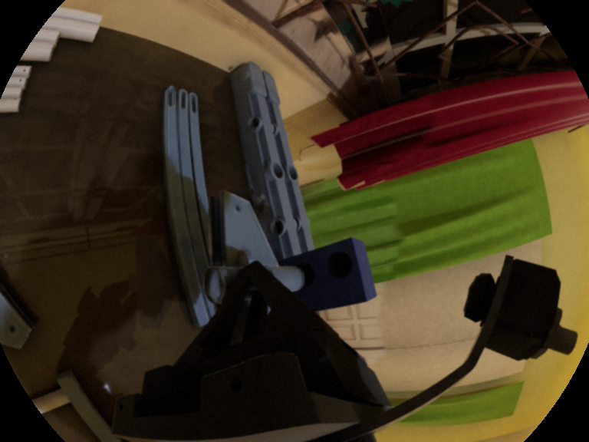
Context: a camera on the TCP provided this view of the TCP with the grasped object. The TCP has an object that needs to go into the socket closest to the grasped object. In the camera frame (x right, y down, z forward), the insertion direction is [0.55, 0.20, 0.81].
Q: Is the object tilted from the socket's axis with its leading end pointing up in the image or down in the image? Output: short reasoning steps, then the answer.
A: Leading end at [294, 278]
50 mm back along its center line: [256, 282]
If it were straight, that would be at [255, 279]
The difference has a component of 3.6 px down in the image
At about 1.37 px/mm, that's 3.6 / 1.37 = 2.6 mm
Its back end leans asin(2.6 / 50) = 3° that way, so its leading end points up in the image
Answer: Up
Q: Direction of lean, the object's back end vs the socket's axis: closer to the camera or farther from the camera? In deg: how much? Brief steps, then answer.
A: Leading end at [294, 278]
50 mm back along its center line: [256, 282]
If it were straight, that would be at [255, 279]
The difference has a component of 0.6 px closer to the camera
At about 1.01 px/mm, that's 0.6 / 1.01 = 0.6 mm
Its back end leans asin(0.6 / 50) = 1° that way, so its leading end points farther from the camera
Answer: 1° closer
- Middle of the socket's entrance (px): [303, 274]
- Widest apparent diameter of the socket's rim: 25 px
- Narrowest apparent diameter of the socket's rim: 21 px
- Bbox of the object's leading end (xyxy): [283, 266, 304, 291]
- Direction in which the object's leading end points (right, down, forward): [0.54, 0.15, 0.83]
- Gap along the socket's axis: 16.1 mm
